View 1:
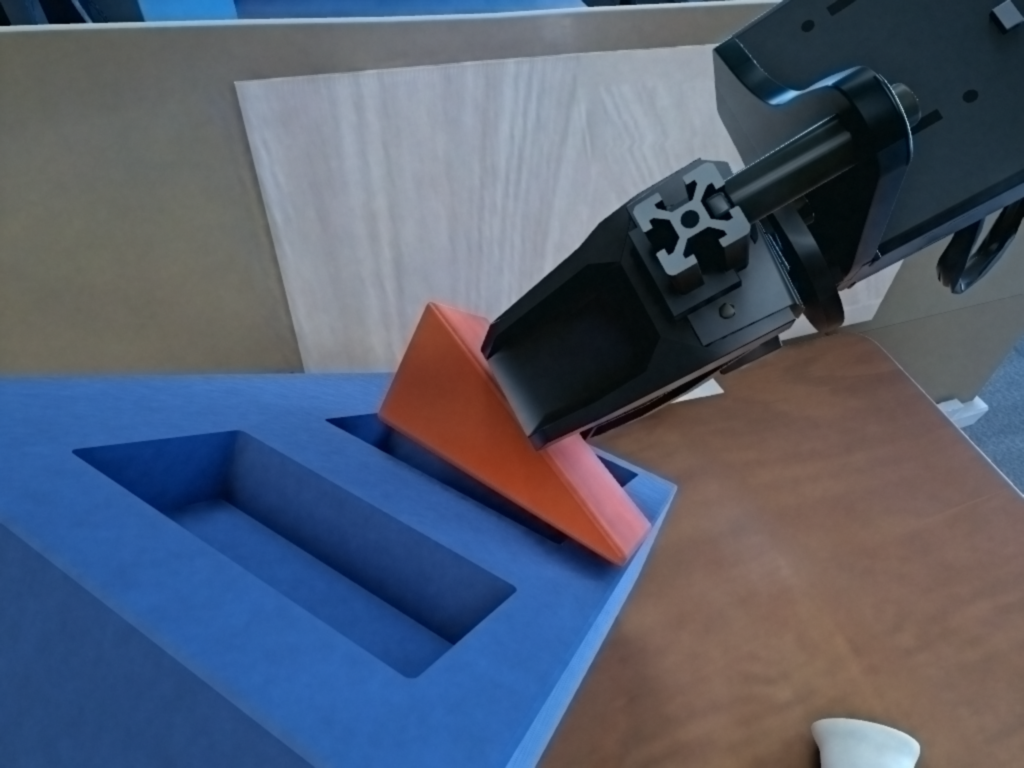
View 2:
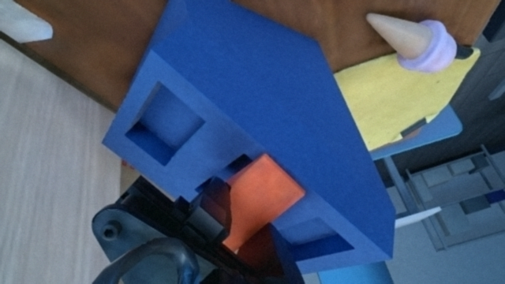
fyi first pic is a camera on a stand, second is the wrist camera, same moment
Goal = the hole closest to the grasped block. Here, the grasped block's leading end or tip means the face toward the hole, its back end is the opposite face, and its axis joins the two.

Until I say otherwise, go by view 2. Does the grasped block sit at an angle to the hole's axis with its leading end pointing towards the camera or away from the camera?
away
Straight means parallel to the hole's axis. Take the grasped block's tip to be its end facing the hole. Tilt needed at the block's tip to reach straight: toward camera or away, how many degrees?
Toward, 5°
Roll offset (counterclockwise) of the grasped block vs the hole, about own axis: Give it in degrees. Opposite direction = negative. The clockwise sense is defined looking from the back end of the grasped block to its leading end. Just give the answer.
0
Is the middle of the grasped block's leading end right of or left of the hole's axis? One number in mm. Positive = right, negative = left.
8.6
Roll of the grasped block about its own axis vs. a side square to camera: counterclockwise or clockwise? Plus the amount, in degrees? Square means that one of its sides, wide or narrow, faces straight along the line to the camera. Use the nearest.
21 deg clockwise
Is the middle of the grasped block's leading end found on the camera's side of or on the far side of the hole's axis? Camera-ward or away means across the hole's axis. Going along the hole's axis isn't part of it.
camera's side
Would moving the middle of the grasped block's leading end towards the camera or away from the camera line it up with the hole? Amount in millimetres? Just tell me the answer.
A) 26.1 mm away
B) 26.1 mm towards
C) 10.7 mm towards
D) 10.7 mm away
D
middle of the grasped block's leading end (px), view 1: (515, 479)
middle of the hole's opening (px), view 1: (466, 466)
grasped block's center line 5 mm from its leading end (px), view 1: (525, 458)
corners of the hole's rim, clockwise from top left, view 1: (322, 419), (397, 410), (599, 511), (562, 546)
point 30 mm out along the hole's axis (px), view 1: (512, 343)
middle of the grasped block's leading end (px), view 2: (251, 192)
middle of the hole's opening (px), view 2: (236, 189)
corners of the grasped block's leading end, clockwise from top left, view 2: (205, 194), (265, 152), (307, 191), (241, 224)
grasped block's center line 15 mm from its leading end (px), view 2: (241, 213)
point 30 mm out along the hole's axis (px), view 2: (212, 233)
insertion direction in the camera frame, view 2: [0.37, -0.64, 0.67]
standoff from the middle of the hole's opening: 4.1 mm
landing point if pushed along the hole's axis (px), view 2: (254, 187)
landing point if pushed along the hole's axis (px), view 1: (508, 496)
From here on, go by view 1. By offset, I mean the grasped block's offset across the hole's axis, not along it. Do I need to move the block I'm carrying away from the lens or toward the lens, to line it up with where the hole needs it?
I need to move it away from the lens.
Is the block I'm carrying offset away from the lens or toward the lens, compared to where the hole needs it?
It's offset toward the lens.
